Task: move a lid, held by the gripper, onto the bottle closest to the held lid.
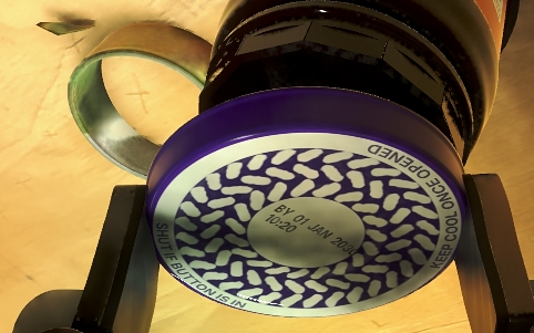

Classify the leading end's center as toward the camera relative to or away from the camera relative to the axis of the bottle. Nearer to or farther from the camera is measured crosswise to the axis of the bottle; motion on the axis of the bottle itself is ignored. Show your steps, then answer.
Leading end at [305, 202], bottle at [321, 154]
Gap along the axis ≈ 13.3 mm
Pushed straight on, it lands at [319, 159]
Its miss has a component of 5.7 px away from the camera
Scale that way ≈ 3.14 px/mm
Offset = 5.7 / 3.14 = 1.8 mm
Answer: away
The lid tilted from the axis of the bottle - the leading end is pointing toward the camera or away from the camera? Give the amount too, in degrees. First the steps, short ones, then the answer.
Leading end at [305, 202]
10 mm back along its center line: [305, 240]
If it were straight, that would be at [292, 237]
The difference has a component of 0.3 px away from the camera
At about 3.04 px/mm, that's 0.3 / 3.04 = 0.1 mm
Its back end leans asin(0.1 / 10) = 1° that way, so its leading end points toward the camera
Answer: toward, 1°
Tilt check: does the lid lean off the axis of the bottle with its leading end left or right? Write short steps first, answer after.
Leading end at [305, 202]
10 mm back along its center line: [305, 240]
If it were straight, that would be at [292, 237]
The difference has a component of 13.4 px right
At about 4.94 px/mm, that's 13.4 / 4.94 = 2.7 mm
Its back end leans asin(2.7 / 10) = 16° that way, so its leading end points left
Answer: left
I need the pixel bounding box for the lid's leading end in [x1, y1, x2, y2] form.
[146, 84, 465, 286]
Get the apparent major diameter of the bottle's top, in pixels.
268 px
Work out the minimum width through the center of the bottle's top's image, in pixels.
190 px
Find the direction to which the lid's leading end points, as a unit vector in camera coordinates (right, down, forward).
[0.01, -0.74, 0.67]
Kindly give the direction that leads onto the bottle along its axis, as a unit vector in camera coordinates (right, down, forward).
[0.28, -0.67, 0.69]
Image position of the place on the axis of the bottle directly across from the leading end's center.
[307, 196]
